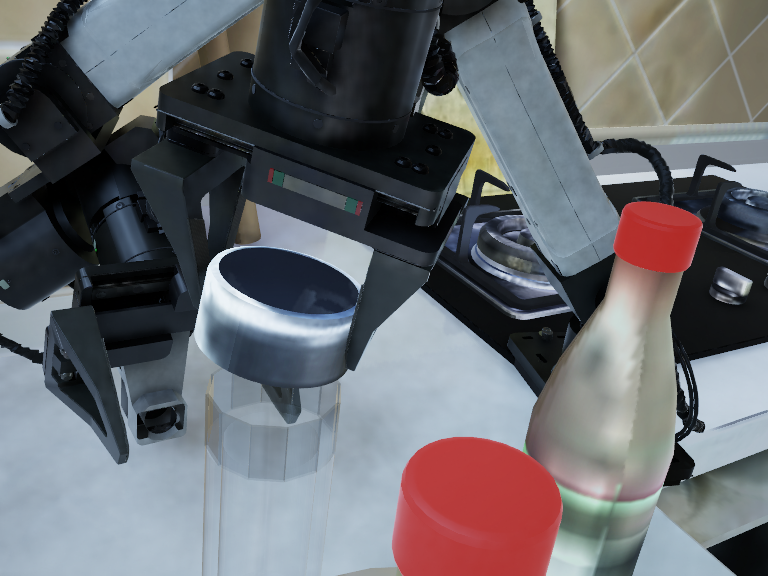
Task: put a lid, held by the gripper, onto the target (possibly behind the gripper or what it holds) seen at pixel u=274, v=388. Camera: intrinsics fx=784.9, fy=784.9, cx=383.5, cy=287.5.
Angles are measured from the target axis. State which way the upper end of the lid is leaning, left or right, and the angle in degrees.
Right, 9 degrees
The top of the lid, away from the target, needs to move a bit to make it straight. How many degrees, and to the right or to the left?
9° to the left
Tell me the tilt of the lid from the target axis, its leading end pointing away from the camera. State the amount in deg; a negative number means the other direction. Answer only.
-1
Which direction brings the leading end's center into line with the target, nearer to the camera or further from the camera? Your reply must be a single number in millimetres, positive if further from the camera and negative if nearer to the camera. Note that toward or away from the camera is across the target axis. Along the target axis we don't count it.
4.0
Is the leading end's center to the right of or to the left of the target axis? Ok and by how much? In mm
Left, 1.7 mm
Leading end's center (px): (273, 344)
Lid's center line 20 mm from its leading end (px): (284, 302)
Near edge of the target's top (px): (272, 429)
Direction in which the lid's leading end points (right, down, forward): [-0.27, 0.88, 0.38]
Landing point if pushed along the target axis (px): (270, 393)
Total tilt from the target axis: 10°
